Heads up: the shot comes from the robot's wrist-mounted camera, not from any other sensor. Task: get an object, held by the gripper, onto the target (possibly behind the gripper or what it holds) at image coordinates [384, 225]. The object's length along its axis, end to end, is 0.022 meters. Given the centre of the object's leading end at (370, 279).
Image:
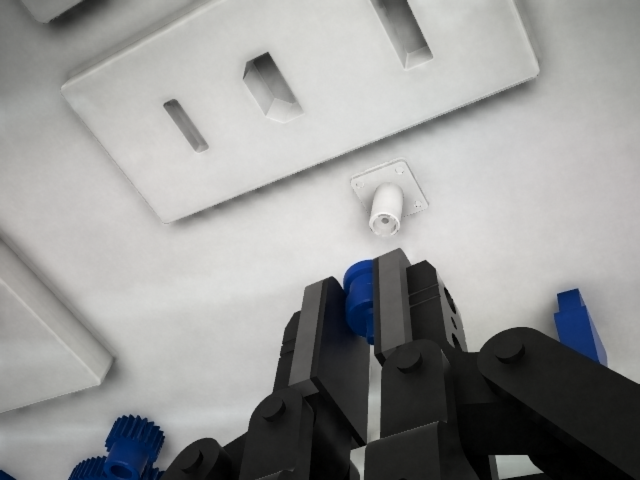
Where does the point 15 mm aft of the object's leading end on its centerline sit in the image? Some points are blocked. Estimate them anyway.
(373, 320)
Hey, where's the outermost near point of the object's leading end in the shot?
(374, 258)
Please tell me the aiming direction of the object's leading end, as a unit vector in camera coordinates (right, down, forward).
[0.02, -0.60, 0.80]
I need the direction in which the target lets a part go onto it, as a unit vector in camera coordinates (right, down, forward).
[0.17, -0.61, 0.78]
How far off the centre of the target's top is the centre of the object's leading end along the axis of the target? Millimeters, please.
17.8 mm
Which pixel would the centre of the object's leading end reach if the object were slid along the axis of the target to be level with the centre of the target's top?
(378, 237)
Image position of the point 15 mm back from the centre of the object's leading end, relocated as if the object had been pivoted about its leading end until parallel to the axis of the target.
(364, 320)
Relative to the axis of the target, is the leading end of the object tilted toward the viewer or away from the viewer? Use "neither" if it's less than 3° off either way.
neither
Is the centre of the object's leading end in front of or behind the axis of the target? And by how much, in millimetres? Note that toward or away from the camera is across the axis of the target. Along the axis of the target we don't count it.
Behind, 4.5 mm
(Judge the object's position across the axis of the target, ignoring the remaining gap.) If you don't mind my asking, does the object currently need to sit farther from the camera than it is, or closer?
closer
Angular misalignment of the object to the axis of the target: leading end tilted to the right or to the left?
Left
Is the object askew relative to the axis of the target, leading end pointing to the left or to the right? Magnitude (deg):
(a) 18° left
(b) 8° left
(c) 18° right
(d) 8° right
b
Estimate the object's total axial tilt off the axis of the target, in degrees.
8°
